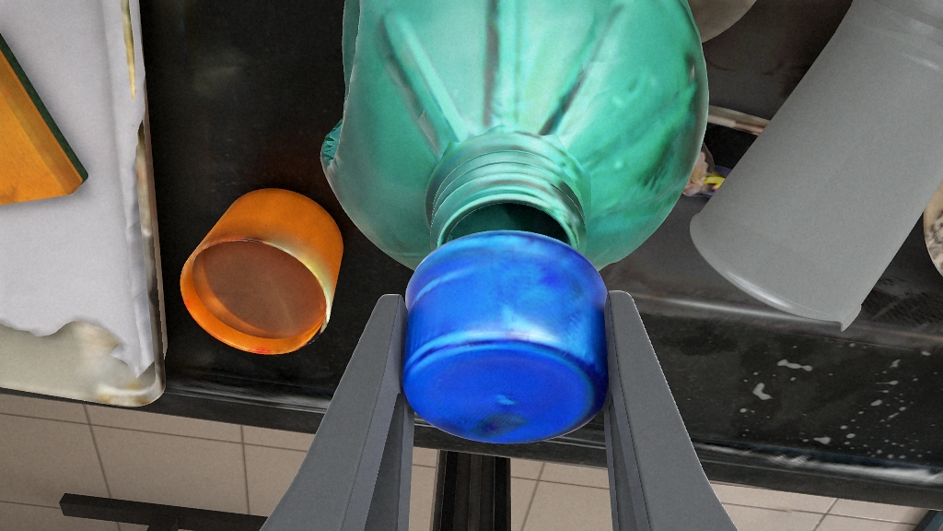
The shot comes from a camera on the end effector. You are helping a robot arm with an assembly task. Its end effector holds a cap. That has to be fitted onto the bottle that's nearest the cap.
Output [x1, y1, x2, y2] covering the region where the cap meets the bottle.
[360, 110, 660, 410]
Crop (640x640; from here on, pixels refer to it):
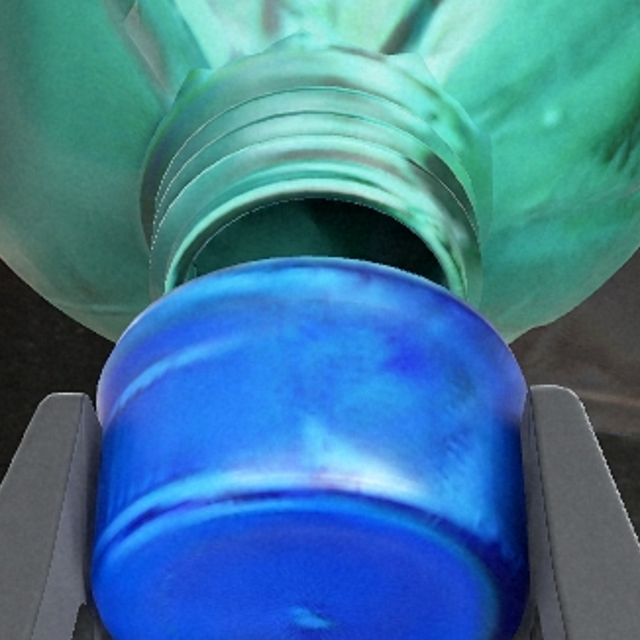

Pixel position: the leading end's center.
(311, 401)

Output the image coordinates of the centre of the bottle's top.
(315, 319)

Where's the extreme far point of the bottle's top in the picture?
(315, 437)

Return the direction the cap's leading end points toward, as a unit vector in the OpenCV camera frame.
[0.04, -0.75, 0.66]

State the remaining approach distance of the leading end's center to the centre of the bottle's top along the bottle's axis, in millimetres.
11.5 mm

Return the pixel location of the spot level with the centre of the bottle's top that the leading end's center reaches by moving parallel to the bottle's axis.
(311, 319)

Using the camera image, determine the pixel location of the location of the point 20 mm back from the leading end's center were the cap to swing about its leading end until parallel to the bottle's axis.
(311, 577)

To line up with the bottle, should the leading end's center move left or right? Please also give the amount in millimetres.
right, 0.4 mm

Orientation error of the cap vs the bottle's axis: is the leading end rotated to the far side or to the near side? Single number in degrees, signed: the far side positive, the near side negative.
-12

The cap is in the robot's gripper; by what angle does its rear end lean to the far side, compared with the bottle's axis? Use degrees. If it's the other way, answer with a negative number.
12
